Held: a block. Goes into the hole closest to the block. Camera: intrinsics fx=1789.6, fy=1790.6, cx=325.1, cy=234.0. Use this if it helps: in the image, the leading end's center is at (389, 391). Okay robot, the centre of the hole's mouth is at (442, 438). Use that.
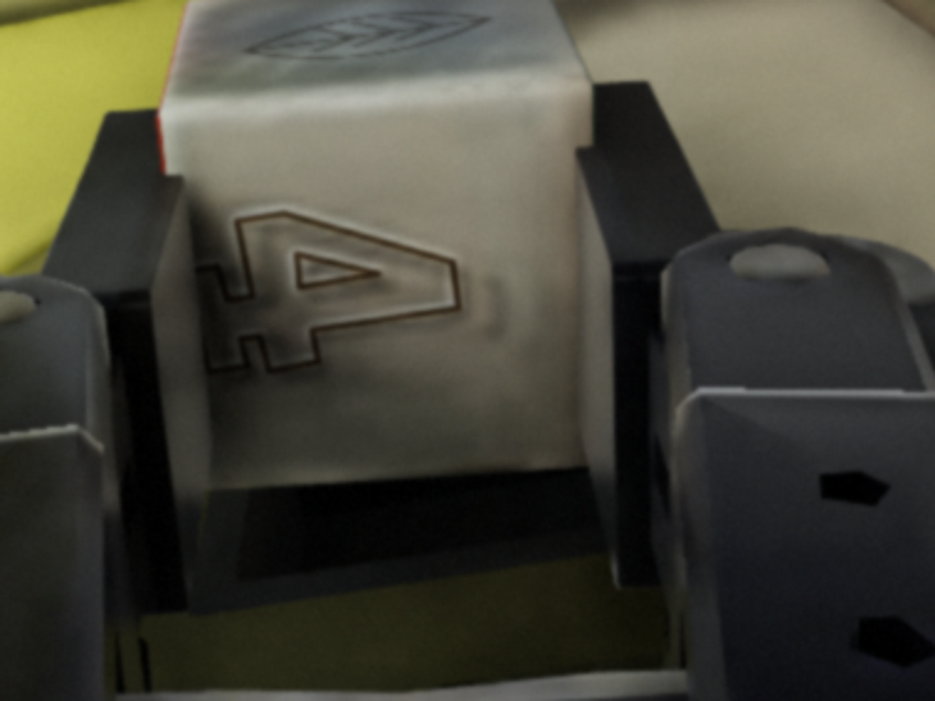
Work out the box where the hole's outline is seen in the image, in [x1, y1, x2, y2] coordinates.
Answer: [233, 315, 660, 585]
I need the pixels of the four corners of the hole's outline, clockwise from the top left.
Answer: (268, 377), (617, 315), (660, 515), (233, 585)
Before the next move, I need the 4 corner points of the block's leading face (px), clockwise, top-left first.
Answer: (215, 326), (549, 303), (600, 470), (195, 497)
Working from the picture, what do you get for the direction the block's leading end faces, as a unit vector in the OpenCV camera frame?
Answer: [0.07, 0.93, 0.37]
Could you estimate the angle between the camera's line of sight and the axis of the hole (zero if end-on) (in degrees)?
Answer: 60
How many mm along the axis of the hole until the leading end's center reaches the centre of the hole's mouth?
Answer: 7 mm
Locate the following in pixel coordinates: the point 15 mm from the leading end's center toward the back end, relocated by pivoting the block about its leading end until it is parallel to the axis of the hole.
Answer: (348, 223)
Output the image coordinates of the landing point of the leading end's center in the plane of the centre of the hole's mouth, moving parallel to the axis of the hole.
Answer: (405, 461)
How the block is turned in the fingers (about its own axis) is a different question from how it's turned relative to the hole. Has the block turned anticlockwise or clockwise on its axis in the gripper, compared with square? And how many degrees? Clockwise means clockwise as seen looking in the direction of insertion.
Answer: 1 degree anticlockwise
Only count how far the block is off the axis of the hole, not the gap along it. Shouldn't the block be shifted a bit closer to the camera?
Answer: No
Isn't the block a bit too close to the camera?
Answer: Yes
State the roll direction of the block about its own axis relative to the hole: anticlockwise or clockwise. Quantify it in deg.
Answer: 4 degrees anticlockwise
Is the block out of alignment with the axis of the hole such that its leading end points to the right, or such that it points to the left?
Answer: left
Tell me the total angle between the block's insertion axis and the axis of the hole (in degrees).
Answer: 9
